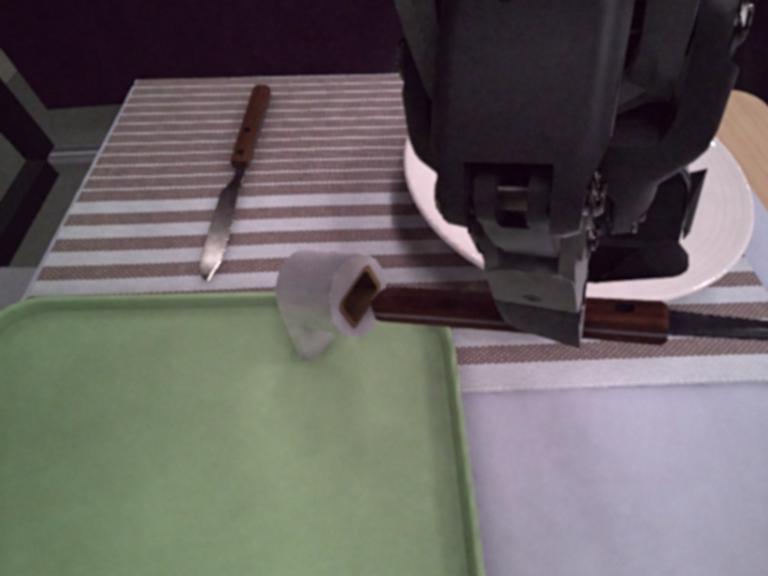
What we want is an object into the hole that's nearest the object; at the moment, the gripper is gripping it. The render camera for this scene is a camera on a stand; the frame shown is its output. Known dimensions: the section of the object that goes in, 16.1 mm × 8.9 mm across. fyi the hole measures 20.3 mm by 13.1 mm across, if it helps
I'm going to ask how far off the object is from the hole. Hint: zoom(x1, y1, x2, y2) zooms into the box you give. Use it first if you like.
zoom(270, 220, 470, 420)
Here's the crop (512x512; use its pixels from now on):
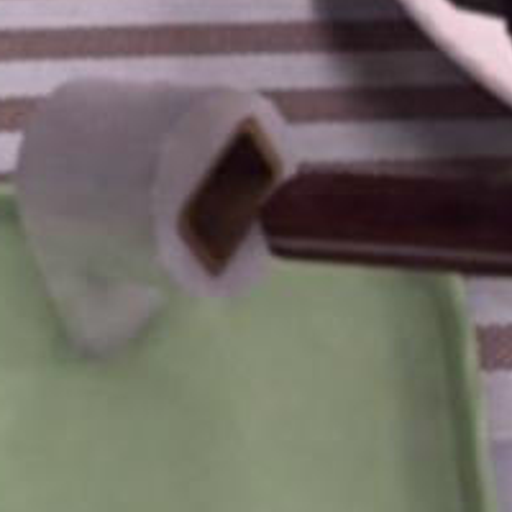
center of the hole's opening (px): (232, 195)
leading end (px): (275, 212)
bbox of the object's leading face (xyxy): [247, 169, 301, 257]
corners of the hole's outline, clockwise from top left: (245, 123), (277, 175), (219, 267), (182, 217)
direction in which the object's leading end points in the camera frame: [-0.84, -0.05, 0.54]
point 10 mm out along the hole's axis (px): (280, 203)
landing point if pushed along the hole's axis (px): (239, 206)
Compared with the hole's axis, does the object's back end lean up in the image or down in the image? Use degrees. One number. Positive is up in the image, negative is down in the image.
4.7
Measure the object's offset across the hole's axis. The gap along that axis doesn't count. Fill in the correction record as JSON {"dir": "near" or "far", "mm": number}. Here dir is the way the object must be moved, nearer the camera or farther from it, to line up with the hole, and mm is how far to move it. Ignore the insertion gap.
{"dir": "near", "mm": 2.4}
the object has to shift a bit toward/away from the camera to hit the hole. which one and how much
toward, 2.4 mm
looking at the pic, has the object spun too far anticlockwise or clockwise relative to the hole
clockwise
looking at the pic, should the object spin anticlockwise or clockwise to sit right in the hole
anticlockwise
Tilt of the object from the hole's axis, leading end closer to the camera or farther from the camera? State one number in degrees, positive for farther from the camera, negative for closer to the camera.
-3.8
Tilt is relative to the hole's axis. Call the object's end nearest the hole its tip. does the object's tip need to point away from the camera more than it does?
yes
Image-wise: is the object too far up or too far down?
Too far down
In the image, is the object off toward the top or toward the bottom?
Bottom
